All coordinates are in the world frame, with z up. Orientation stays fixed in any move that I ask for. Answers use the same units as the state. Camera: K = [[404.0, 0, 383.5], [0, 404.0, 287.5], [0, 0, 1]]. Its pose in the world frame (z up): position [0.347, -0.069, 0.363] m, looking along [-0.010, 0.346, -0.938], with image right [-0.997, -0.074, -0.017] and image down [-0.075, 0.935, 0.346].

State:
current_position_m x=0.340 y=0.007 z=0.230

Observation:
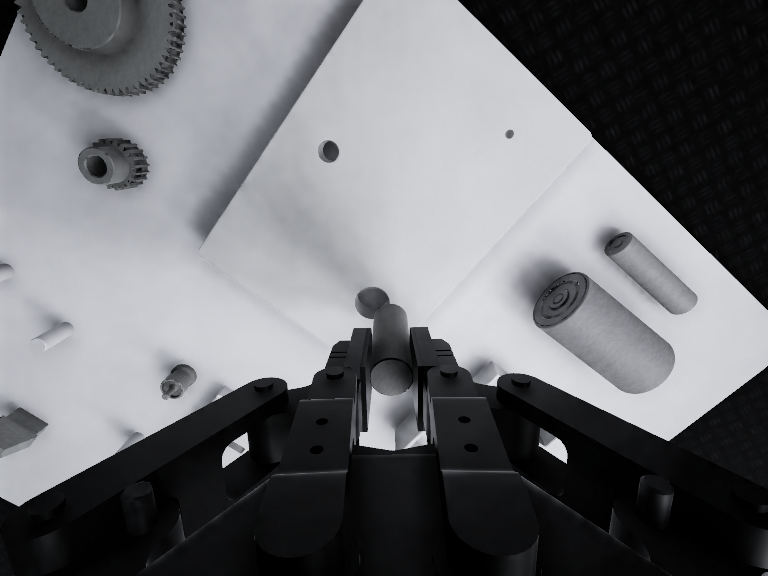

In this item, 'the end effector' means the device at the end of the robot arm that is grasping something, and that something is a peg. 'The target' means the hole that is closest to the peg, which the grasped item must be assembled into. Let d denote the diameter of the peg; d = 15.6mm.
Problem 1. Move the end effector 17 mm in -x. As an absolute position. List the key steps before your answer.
Now at x=0.340 y=0.007 z=0.230
Move by x=-0.017 y=0.000 z=0.000
x: 0.340 - 0.017 = 0.323
y: 0.007 + 0.000 = 0.007
z: 0.230 + 0.000 = 0.230
Answer: x=0.323 y=0.007 z=0.230
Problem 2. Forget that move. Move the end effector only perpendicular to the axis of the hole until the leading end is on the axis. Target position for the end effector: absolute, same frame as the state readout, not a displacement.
x=0.349 y=0.004 z=0.230
